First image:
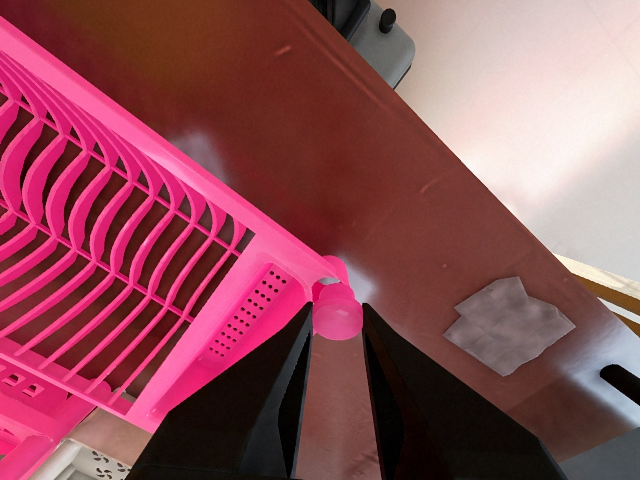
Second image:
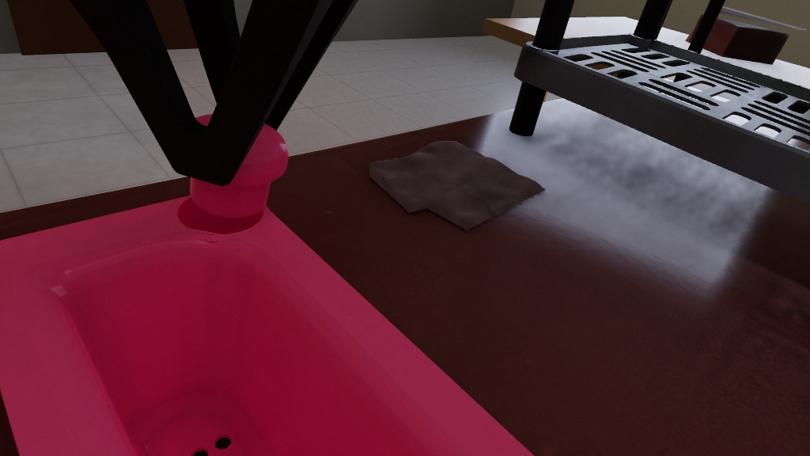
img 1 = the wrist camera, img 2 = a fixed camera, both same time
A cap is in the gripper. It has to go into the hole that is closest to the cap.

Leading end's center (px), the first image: (337, 297)
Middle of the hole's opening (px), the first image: (328, 294)
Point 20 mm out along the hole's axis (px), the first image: (328, 314)
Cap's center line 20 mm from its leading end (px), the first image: (337, 323)
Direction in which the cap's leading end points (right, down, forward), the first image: [0.07, -0.44, 0.89]
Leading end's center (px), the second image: (229, 195)
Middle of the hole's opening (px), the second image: (221, 211)
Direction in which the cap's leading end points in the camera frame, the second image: [-0.31, 0.77, 0.56]
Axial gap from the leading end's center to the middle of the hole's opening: 2.9 mm
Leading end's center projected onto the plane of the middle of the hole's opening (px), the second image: (230, 203)
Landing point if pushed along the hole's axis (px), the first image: (336, 294)

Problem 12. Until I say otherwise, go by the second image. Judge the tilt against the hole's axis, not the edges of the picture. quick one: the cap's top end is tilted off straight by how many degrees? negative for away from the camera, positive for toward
+5.0°

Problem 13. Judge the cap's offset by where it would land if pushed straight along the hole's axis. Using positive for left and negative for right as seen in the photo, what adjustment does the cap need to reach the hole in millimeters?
+2.5 mm

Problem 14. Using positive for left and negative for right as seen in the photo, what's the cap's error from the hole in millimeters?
-2.5 mm

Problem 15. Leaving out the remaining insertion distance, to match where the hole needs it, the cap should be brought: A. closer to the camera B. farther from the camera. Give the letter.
A

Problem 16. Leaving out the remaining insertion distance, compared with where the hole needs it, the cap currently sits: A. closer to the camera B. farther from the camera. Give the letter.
B

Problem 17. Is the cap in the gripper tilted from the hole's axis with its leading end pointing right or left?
Left

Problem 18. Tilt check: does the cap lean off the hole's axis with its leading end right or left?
Left
